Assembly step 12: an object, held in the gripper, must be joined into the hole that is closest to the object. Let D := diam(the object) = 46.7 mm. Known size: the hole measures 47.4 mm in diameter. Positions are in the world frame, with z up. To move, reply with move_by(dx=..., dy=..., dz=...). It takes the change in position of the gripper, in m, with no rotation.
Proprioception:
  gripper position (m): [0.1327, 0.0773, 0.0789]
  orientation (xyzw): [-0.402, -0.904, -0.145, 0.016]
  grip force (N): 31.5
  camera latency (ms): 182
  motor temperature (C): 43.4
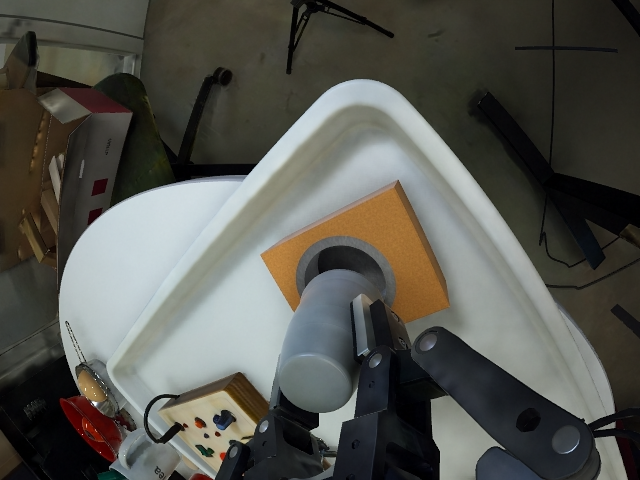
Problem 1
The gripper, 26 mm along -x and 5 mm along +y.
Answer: move_by(dx=-0.0260, dy=0.0050, dz=0.0000)
